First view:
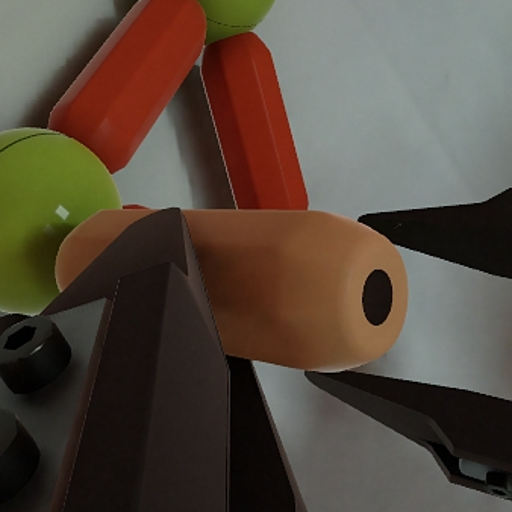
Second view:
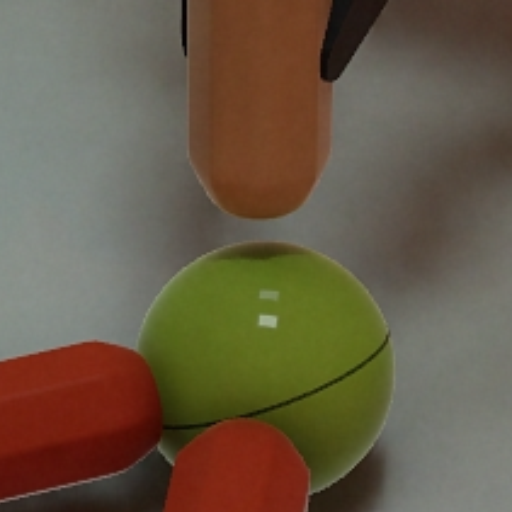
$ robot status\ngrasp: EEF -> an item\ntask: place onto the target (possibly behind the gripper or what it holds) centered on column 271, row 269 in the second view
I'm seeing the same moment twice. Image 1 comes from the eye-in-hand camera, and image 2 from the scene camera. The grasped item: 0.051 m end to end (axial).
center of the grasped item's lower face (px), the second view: (259, 196)
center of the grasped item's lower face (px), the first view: (86, 266)
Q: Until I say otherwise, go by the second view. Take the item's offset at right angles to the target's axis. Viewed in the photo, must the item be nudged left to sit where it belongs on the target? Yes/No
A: No
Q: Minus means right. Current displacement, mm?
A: 2.3 mm
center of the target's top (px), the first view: (88, 211)
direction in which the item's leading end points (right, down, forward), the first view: [-0.65, 0.00, 0.76]
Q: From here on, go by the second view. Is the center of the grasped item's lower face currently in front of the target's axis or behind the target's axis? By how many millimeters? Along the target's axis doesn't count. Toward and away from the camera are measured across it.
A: 10.0 mm behind
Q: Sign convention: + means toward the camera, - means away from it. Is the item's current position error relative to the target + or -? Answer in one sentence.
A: The error is -.
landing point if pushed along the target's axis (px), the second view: (257, 220)
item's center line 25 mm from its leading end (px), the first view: (201, 278)
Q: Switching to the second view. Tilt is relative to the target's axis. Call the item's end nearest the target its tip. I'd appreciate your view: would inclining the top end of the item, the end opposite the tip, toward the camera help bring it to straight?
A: Yes
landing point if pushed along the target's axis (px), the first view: (71, 267)
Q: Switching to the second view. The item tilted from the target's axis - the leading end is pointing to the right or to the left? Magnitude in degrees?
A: 3° right
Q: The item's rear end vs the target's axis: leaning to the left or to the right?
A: left
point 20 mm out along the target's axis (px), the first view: (173, 197)
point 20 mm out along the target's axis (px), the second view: (280, 146)
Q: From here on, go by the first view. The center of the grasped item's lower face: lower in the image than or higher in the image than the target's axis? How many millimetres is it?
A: 8.9 mm lower
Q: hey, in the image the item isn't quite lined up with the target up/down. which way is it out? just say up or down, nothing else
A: down
